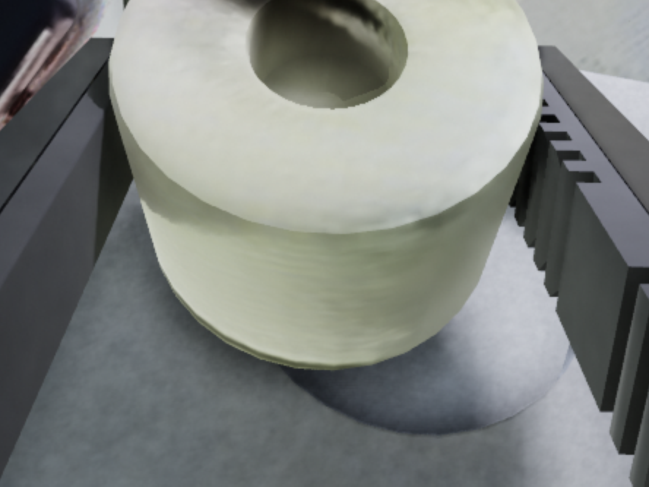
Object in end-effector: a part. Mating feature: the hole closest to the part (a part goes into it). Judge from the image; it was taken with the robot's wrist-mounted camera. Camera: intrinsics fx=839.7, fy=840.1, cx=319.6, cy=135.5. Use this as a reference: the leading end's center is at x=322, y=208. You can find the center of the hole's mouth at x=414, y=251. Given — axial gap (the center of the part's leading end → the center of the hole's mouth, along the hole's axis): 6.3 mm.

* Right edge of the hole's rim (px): x=596, y=275
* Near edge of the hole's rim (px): x=398, y=433
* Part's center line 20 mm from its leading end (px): x=325, y=108
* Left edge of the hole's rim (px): x=236, y=227
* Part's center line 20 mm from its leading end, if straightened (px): x=324, y=113
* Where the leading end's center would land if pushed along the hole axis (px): x=321, y=233
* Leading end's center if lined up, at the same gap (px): x=419, y=227

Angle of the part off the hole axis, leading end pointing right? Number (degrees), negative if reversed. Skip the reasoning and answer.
0

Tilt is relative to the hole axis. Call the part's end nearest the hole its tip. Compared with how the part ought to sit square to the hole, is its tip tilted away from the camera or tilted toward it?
Toward it

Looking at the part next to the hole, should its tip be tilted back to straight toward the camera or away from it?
Its tip should be tilted back away from the camera.

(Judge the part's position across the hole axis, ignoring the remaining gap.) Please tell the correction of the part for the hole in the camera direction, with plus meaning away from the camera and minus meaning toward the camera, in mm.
-1 mm

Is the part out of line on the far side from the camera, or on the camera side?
On the far side from the camera, 1 mm.
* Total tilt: 2°
